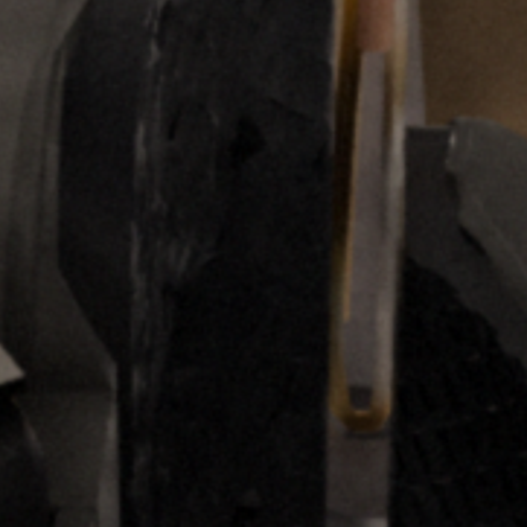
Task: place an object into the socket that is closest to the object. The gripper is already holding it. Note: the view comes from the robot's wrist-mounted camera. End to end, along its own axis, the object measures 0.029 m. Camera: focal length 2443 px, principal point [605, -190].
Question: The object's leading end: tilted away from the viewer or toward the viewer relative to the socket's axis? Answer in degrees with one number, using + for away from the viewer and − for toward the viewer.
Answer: -8
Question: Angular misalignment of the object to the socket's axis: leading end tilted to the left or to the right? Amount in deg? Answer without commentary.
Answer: right, 1°
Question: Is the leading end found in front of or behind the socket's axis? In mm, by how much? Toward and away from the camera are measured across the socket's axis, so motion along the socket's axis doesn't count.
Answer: in front, 1.8 mm
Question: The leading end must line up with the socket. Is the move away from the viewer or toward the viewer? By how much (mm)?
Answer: away, 1.8 mm
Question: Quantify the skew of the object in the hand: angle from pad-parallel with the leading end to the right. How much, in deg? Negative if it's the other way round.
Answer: -1
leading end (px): [359, 431]
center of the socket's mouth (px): [392, 412]
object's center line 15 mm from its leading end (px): [369, 193]
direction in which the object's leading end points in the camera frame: [-0.07, 0.92, 0.37]
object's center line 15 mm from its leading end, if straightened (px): [371, 216]
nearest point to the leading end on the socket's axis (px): [393, 409]
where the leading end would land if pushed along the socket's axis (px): [359, 434]
